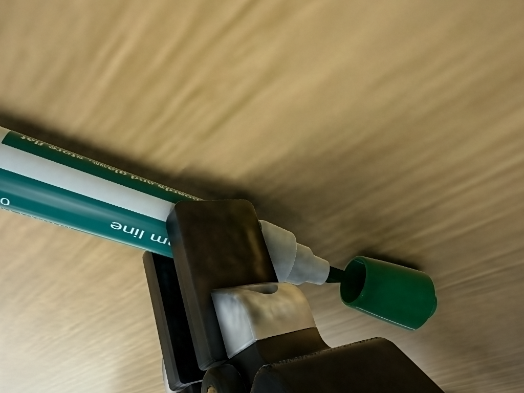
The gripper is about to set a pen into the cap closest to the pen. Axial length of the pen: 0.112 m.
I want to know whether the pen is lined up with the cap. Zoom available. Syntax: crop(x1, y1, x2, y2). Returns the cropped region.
crop(240, 210, 410, 380)
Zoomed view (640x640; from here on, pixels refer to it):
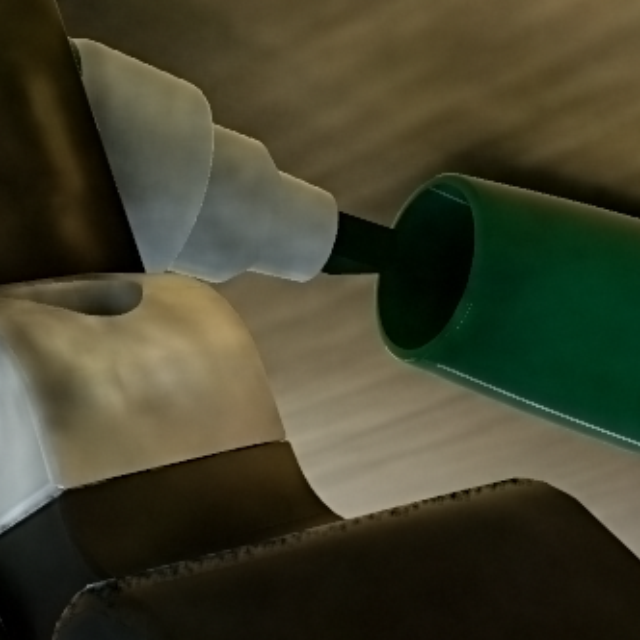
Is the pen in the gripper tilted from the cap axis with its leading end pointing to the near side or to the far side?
Far side
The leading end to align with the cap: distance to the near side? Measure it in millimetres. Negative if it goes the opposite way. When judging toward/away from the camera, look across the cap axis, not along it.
-3.0
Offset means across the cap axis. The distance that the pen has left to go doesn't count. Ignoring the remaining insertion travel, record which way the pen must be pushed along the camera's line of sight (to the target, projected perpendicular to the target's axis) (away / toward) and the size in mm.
Away, 3.0 mm
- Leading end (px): (385, 255)
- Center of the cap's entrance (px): (425, 265)
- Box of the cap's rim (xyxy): [378, 184, 474, 349]
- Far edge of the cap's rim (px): (385, 252)
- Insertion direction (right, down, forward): [0.90, 0.33, 0.29]
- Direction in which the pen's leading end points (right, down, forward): [0.89, 0.33, 0.32]
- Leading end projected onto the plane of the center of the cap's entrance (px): (442, 273)
